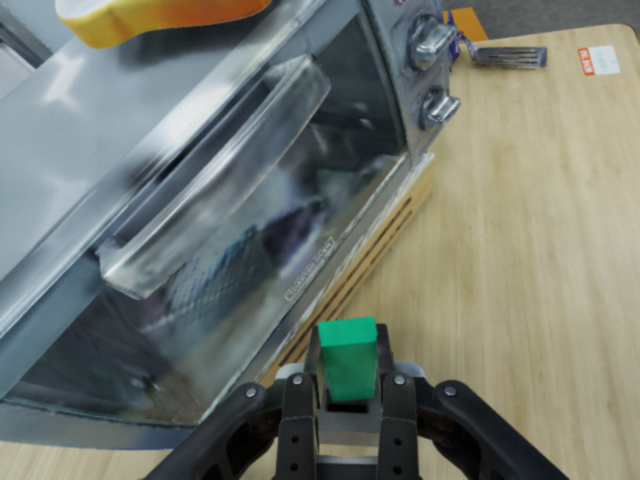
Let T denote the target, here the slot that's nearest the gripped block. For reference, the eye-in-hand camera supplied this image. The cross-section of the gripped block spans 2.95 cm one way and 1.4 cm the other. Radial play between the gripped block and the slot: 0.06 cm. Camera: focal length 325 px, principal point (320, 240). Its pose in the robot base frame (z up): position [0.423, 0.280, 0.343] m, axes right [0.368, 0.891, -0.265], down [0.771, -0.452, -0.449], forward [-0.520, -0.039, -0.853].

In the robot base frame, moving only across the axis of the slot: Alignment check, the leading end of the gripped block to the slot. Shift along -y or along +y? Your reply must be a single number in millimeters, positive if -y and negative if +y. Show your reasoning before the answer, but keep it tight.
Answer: Move right ≈ -3.3 mm, along [0.42, 0.89, -0.19]
Move to the far side ≈ -6.9 mm, along [-0.90, 0.37, -0.25]
y: -3.3 × 0.89 + -6.9 × 0.37 = -5.5 mm
Answer: +5.5
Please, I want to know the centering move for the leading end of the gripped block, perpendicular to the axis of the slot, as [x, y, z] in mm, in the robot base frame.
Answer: [4.8, -5.5, 2.3]
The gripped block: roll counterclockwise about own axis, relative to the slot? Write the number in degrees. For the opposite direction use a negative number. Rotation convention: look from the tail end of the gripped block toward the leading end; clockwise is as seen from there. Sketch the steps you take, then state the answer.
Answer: Across its leading end, its midline runs from (331, 391) to (372, 387)
Matched to the slot, that would run from (331, 389) to (372, 390)
So it's rolled about 7° counterclockwise
Answer: +7
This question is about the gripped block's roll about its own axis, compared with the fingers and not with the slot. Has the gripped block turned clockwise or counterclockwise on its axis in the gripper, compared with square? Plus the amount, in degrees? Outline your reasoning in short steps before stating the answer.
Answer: Across its leading end, its midline runs from (331, 391) to (372, 387)
Square in the fingers, that would run from (331, 389) to (372, 390)
So it's rolled about 6° counterclockwise
Answer: counterclockwise, 6°
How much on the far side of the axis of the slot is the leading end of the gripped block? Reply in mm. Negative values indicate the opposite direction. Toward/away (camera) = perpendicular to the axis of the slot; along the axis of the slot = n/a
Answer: +6.9
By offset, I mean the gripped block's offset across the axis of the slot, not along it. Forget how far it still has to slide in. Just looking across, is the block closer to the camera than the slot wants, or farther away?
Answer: farther away
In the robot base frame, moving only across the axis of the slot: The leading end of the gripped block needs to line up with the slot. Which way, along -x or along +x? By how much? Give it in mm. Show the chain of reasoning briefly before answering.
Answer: Move right ≈ -3.3 mm, along [0.42, 0.89, -0.19]
Move to the far side ≈ -6.9 mm, along [-0.90, 0.37, -0.25]
x: -3.3 × 0.42 + -6.9 × -0.9 = 4.8 mm
Answer: +x, 4.8 mm
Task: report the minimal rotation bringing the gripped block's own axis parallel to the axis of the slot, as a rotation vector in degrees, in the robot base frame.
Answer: [-1, 1, 0]
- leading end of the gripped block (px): (351, 389)
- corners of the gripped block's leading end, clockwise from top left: (330, 381), (370, 377), (374, 398), (331, 402)
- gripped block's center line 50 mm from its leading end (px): (349, 362)
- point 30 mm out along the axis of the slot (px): (346, 386)
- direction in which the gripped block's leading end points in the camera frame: [0.09, 0.67, 0.74]
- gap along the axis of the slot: 1.5 mm
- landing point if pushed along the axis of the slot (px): (351, 390)
